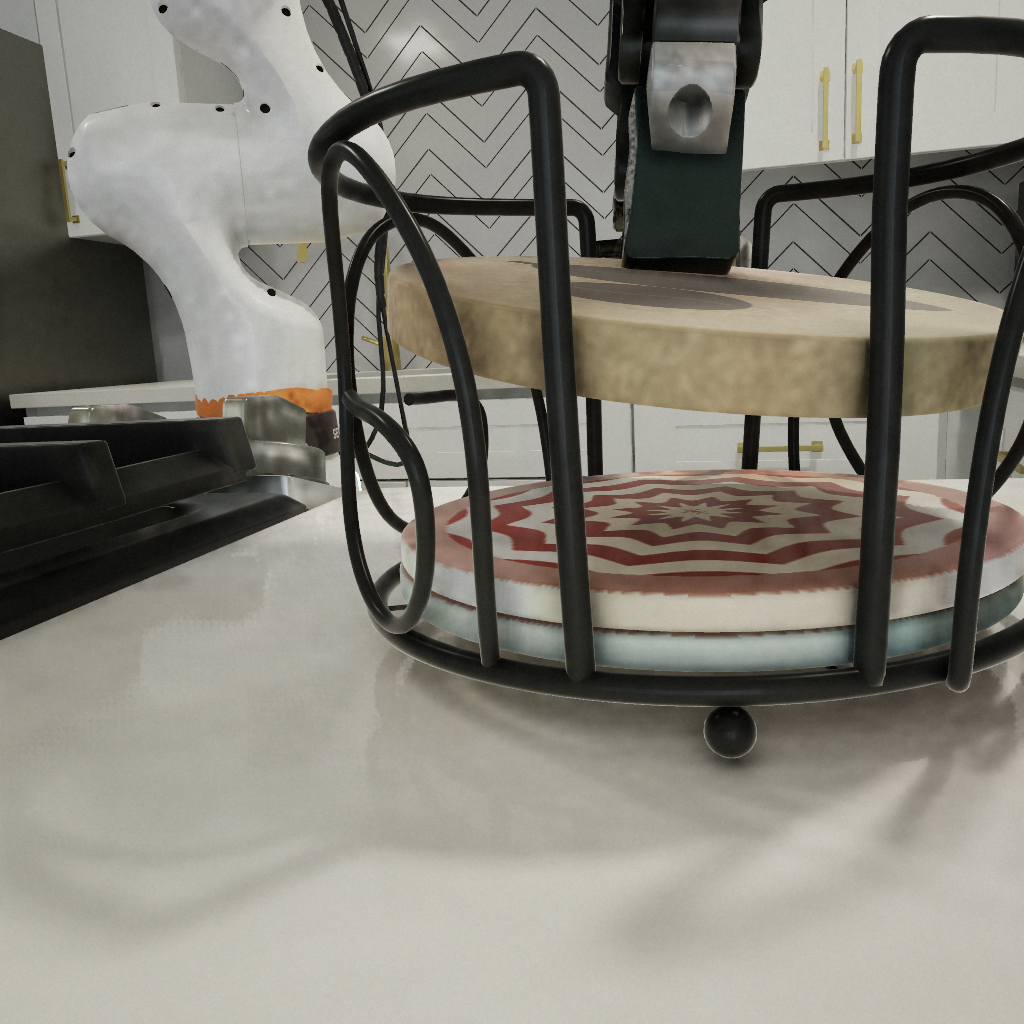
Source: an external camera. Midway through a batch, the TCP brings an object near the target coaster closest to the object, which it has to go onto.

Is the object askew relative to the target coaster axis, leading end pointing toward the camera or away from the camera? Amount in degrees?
away, 8 deg
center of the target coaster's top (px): (695, 511)
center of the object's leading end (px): (685, 343)
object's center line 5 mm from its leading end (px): (689, 313)
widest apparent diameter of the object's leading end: 622 px
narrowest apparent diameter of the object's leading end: 104 px
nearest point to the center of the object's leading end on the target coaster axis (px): (692, 343)
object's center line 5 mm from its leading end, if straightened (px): (685, 312)
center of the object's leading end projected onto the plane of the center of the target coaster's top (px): (688, 511)
